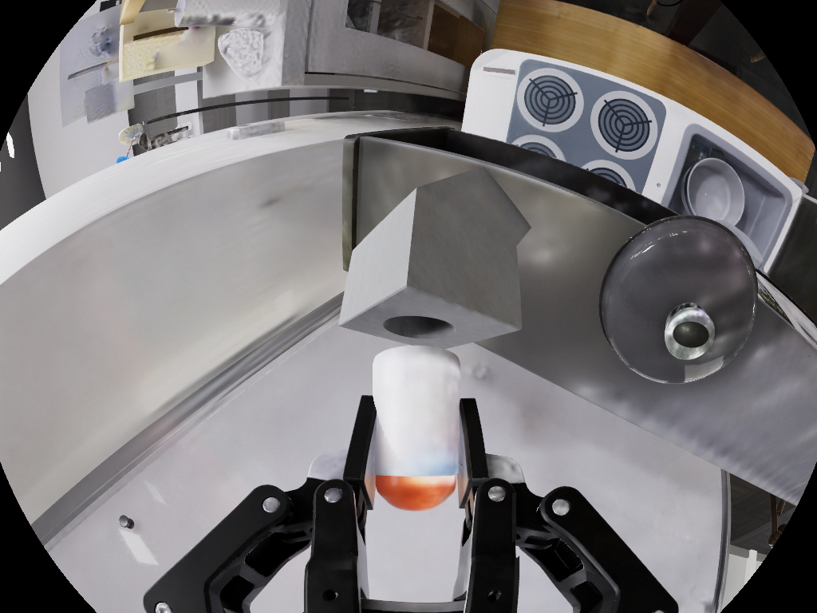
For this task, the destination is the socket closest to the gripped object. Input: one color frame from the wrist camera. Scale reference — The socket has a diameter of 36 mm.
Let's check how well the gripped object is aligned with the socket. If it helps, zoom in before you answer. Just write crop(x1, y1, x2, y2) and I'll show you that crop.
crop(220, 180, 560, 520)
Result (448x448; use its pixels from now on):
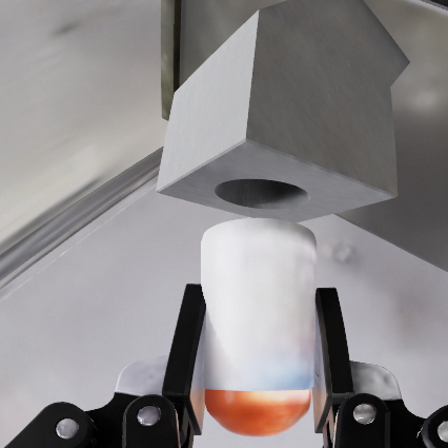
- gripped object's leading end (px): (258, 240)

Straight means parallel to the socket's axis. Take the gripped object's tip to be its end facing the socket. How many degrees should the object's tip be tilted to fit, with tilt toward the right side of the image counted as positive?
4°
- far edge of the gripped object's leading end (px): (258, 258)

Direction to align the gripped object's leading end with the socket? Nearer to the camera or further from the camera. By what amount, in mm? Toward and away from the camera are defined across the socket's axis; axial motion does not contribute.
further, 22 mm
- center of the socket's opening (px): (262, 195)

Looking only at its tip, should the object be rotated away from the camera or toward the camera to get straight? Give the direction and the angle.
Toward the camera, 10°

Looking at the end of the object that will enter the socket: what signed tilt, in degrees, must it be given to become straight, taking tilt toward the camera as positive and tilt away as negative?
10°
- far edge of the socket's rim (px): (261, 208)
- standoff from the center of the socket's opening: 21 mm
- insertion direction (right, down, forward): [0.09, -0.93, 0.37]
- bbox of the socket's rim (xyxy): [214, 178, 310, 209]
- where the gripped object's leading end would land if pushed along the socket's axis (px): (264, 175)
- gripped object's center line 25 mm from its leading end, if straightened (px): (251, 321)
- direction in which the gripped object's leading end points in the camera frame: [0.01, -0.85, 0.53]
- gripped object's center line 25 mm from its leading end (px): (258, 320)
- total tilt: 11 degrees
